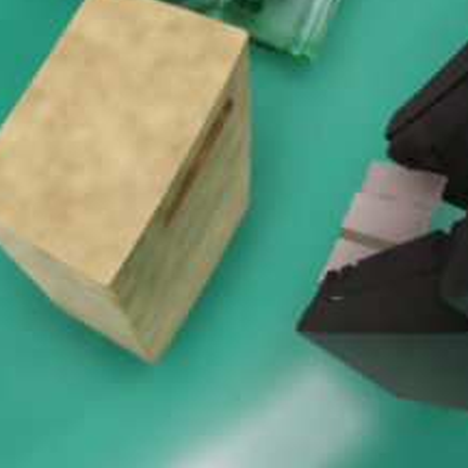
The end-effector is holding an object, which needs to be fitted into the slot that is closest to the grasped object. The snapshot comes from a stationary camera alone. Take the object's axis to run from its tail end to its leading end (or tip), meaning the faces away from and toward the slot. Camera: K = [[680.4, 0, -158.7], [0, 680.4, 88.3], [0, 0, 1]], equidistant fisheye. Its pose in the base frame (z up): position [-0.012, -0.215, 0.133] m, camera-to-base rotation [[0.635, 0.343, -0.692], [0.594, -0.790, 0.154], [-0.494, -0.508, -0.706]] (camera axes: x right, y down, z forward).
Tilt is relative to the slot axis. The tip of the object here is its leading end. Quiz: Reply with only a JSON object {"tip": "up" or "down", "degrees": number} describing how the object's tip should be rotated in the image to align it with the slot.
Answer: {"tip": "up", "degrees": 8}

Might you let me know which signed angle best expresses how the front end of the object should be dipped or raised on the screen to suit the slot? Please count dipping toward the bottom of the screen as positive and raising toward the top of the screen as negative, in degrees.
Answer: -8°
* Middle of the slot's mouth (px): [200, 157]

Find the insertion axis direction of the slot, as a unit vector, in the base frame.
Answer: [-1.00, 0.00, 0.00]

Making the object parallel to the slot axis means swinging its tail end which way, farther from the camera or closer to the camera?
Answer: Farther

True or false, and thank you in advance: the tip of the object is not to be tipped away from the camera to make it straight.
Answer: True

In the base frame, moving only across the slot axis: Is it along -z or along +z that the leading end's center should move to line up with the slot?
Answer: -z
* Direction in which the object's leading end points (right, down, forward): [-0.39, -0.12, 0.91]
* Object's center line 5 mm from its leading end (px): [384, 231]
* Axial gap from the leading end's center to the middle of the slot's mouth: 20.9 mm

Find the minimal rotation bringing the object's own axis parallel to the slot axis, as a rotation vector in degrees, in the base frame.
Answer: [0, 23, 1]
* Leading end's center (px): [348, 221]

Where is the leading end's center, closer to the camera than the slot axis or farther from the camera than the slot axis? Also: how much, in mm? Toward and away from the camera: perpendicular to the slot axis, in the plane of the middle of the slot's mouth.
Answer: Closer, 1.6 mm
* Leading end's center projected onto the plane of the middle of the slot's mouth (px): [199, 152]
